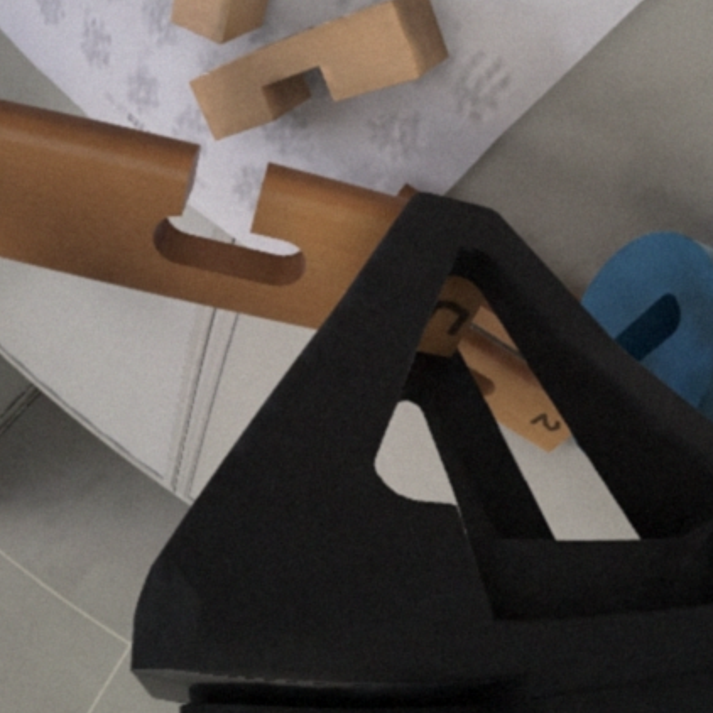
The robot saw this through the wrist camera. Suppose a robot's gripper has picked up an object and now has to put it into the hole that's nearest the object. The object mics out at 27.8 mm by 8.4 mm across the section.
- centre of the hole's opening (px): (630, 346)
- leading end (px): (474, 294)
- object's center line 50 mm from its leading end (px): (192, 227)
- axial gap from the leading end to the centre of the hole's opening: 33 mm
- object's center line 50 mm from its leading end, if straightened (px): (197, 206)
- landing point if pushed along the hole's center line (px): (617, 341)
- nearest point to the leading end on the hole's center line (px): (484, 299)
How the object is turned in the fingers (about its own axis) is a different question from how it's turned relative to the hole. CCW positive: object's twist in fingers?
+7°
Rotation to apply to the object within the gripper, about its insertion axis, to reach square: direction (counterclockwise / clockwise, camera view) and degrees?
clockwise, 7°
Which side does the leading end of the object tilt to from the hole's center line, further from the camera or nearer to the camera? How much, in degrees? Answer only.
nearer, 1 deg
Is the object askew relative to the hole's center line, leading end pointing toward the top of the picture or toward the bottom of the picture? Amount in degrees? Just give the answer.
up, 4 deg
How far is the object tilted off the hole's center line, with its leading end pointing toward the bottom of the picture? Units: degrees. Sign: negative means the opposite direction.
-4
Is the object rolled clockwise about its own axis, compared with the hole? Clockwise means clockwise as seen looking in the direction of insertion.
no
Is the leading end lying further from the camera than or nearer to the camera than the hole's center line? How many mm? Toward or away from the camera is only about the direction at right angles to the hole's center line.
further, 5 mm
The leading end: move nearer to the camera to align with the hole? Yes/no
yes
